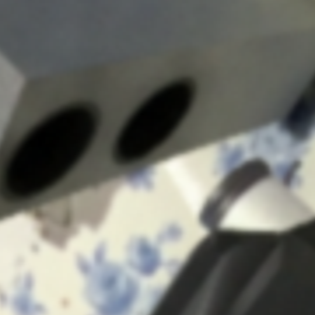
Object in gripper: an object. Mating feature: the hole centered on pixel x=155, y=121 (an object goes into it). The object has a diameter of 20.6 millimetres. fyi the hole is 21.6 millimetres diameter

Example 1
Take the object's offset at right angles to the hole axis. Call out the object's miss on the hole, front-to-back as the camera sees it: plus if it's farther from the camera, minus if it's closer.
+12.3 mm
